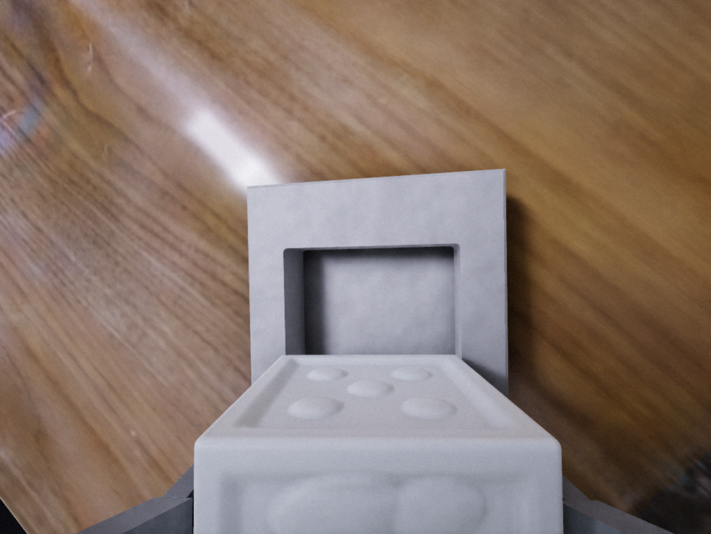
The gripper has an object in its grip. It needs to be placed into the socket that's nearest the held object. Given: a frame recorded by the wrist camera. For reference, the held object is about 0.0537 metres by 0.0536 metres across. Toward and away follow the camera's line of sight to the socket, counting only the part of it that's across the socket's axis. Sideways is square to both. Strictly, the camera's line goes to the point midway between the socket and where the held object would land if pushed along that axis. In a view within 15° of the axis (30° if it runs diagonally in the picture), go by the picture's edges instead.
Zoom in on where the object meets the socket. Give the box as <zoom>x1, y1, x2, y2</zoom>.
<zoom>90, 94, 530, 534</zoom>
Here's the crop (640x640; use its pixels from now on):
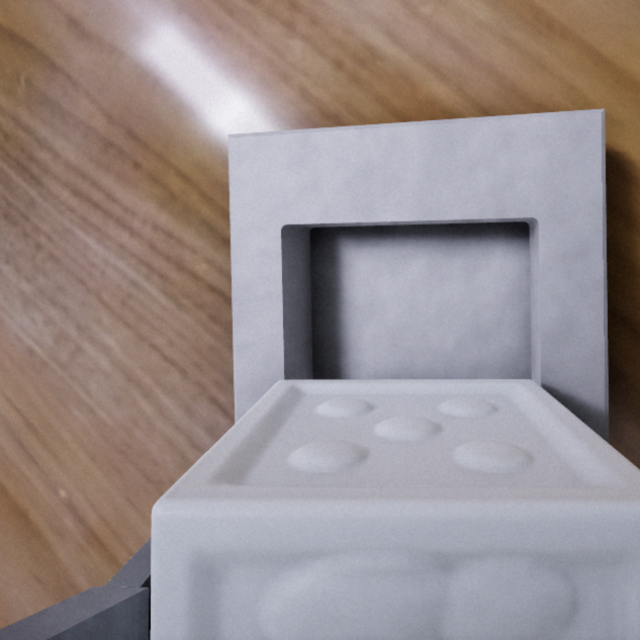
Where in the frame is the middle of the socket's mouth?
[405, 351]
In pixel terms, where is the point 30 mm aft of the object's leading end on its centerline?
[410, 613]
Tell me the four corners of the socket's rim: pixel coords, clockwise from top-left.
[280, 224], [538, 217], [542, 490], [286, 471]
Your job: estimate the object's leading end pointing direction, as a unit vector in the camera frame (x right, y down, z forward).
[0.02, 0.03, 1.00]
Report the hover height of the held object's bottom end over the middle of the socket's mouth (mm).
7.2 mm
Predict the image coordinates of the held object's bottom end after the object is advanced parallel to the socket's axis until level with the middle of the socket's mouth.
[411, 491]
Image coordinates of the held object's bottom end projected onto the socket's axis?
[400, 358]
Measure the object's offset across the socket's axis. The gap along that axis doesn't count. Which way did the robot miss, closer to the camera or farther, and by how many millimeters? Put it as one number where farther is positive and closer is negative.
+28.6 mm
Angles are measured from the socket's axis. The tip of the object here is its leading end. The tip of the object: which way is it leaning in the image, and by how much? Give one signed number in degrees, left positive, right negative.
8°
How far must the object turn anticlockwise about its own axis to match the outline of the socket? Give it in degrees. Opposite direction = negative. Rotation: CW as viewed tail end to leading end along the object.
+1
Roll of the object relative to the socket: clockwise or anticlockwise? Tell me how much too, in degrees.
clockwise, 1°
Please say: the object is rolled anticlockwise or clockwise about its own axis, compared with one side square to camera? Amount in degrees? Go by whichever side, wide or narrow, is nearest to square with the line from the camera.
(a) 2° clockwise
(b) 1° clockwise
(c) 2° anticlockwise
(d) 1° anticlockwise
a
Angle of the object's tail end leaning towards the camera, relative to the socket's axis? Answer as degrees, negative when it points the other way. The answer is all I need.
+6
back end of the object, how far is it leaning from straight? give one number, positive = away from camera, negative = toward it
-6°
